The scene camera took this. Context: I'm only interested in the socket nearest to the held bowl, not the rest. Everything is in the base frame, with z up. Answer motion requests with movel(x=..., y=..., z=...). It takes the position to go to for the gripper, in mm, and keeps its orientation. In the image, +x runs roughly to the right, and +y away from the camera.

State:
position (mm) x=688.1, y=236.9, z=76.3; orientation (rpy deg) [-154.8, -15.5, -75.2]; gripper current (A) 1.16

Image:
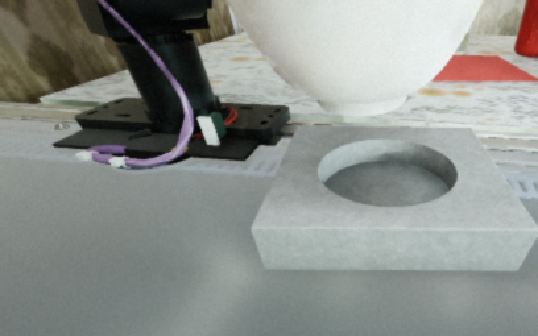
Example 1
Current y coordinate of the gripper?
236.9 mm
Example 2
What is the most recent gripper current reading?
1.16 A
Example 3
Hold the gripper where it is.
movel(x=688.1, y=236.9, z=76.3)
